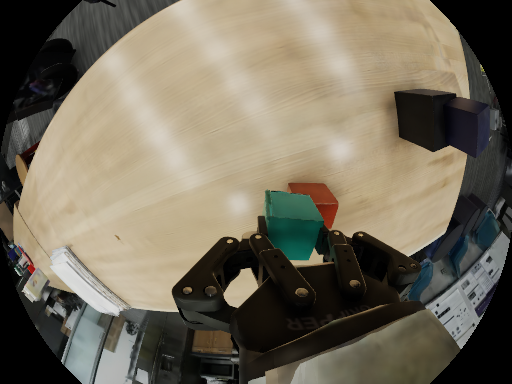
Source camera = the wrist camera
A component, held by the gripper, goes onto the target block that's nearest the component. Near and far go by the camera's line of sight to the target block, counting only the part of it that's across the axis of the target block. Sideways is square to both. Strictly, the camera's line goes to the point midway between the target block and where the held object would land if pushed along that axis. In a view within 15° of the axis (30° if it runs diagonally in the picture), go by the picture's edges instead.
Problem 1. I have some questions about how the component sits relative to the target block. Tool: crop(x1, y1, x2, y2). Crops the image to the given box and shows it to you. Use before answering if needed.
crop(160, 120, 360, 320)
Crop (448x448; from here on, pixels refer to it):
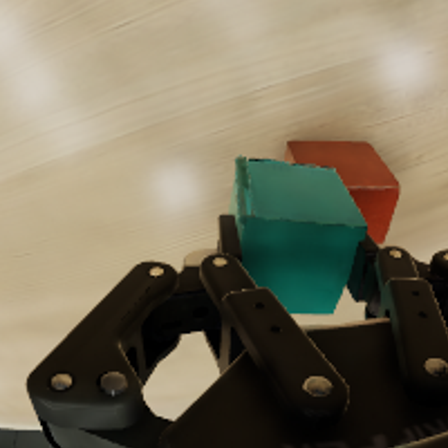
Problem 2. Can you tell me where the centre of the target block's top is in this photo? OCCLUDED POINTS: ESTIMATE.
(345, 229)
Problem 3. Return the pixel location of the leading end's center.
(277, 205)
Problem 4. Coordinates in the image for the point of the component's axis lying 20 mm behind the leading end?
(284, 230)
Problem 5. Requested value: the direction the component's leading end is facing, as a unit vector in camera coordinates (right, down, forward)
[-0.02, -0.42, 0.91]
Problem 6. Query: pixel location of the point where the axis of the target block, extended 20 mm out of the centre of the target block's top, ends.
(357, 255)
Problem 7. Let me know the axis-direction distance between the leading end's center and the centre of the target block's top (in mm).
3.1 mm
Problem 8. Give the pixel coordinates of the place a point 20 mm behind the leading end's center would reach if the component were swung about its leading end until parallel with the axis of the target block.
(284, 233)
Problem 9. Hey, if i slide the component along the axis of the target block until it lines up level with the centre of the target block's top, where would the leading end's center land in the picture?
(276, 201)
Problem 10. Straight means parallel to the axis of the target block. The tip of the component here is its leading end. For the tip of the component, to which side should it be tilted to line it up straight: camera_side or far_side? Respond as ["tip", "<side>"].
["tip", "camera_side"]
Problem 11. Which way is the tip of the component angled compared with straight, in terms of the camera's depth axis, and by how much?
Away from the camera, 4°
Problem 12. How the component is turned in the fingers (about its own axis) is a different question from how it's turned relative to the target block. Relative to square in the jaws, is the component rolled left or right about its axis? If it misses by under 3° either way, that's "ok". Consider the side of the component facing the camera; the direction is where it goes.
Right
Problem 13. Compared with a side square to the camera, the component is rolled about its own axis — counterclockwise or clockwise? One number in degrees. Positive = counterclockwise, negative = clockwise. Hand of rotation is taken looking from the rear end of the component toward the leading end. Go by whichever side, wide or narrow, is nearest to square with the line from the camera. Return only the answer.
-26
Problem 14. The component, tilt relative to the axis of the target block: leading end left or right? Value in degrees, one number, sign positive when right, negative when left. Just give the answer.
-2
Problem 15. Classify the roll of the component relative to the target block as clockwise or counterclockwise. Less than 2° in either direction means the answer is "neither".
Clockwise
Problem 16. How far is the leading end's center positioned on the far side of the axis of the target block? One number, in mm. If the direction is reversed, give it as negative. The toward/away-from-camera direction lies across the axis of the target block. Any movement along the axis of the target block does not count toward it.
-31.2
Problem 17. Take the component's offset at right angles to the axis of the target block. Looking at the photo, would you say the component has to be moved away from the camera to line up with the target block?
Yes
